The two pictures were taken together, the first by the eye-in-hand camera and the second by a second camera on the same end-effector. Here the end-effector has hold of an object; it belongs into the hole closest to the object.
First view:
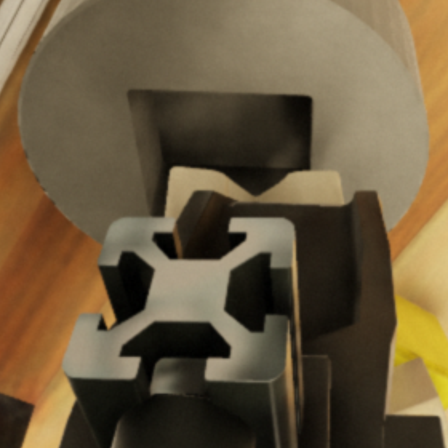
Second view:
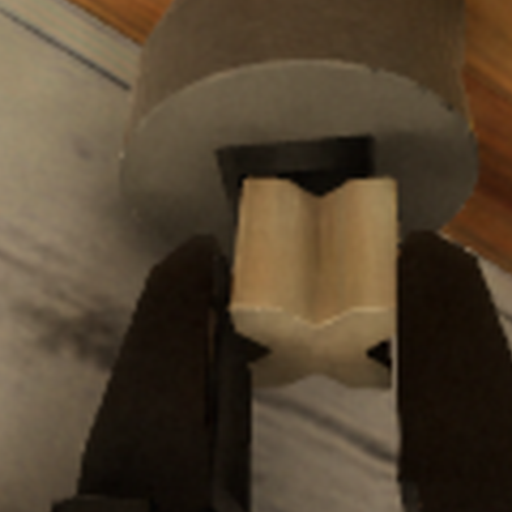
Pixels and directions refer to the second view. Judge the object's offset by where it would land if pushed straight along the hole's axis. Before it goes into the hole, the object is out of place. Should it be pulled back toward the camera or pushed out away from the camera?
Pushed out

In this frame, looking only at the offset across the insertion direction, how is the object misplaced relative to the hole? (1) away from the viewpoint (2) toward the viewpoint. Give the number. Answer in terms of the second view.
2

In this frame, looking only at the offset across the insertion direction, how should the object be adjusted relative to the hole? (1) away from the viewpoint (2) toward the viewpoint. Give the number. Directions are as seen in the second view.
1

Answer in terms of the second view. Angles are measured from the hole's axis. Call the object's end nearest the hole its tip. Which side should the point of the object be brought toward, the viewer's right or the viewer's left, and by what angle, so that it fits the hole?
The viewer's left, 4°

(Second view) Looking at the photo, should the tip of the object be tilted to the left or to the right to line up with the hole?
To the left.

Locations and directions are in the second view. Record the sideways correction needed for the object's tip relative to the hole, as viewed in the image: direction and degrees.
Left, 4°

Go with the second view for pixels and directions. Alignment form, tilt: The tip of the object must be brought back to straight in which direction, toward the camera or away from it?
The tip must be brought back 5° toward the camera.

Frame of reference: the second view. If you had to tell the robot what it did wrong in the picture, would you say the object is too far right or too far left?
I'd say it's too far right.

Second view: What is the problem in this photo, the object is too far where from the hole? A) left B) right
B

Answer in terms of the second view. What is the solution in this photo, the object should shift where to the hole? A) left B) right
A

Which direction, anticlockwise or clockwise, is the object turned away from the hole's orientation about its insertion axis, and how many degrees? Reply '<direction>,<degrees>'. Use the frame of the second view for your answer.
clockwise,3

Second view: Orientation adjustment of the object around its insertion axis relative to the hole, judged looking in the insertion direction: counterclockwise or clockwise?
counterclockwise
